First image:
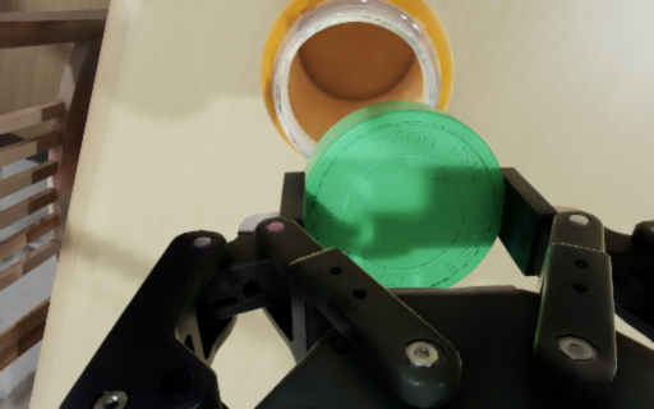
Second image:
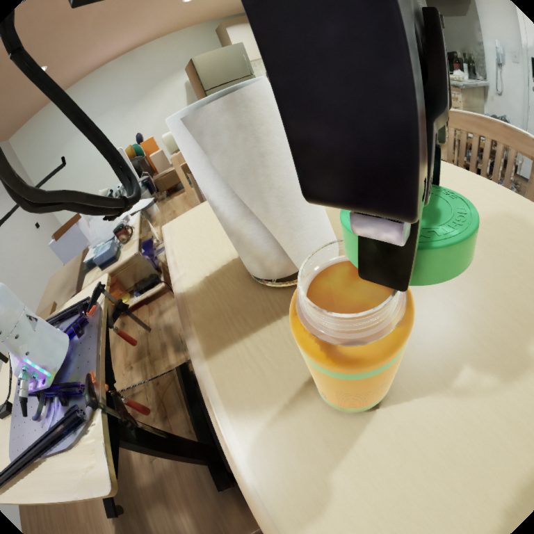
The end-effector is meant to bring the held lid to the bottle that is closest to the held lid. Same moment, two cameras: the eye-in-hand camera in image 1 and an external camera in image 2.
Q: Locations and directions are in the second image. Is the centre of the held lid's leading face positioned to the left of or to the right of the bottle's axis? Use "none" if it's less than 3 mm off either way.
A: Right
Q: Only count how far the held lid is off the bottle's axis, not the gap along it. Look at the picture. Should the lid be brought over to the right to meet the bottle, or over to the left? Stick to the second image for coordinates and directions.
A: left
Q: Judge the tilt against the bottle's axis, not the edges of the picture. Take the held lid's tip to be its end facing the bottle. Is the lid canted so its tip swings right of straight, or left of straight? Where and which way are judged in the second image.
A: Right
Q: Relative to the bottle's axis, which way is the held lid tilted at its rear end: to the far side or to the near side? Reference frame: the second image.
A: Far side
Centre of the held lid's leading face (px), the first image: (394, 195)
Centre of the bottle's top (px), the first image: (354, 101)
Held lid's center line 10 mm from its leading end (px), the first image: (399, 205)
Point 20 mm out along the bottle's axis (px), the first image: (354, 115)
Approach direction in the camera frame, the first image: [0.06, -0.44, 0.89]
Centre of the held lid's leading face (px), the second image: (409, 238)
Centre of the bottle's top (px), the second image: (349, 271)
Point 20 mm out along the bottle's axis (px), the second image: (346, 245)
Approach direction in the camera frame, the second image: [0.30, 0.69, 0.66]
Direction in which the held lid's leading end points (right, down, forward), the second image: [0.29, 0.78, 0.55]
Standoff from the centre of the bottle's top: 21.0 mm
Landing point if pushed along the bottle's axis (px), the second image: (406, 267)
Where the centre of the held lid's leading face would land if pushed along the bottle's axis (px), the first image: (390, 174)
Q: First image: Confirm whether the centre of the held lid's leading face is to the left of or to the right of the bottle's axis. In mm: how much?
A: Right, 11.3 mm
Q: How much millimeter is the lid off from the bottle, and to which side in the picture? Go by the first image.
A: 11.3 mm to the right
